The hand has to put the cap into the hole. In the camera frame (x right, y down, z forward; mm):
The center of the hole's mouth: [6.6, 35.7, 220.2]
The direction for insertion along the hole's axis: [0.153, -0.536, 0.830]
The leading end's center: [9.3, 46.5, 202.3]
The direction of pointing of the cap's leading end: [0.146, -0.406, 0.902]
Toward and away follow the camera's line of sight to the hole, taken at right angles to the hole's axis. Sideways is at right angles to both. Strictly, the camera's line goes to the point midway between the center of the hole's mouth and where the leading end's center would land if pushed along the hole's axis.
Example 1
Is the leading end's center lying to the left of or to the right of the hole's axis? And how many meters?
Right, 0.0057 m

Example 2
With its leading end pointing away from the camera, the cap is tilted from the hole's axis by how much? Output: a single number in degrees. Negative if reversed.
+9

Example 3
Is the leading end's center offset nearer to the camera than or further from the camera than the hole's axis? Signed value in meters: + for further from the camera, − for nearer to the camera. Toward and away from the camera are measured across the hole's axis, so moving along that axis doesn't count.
-0.0013
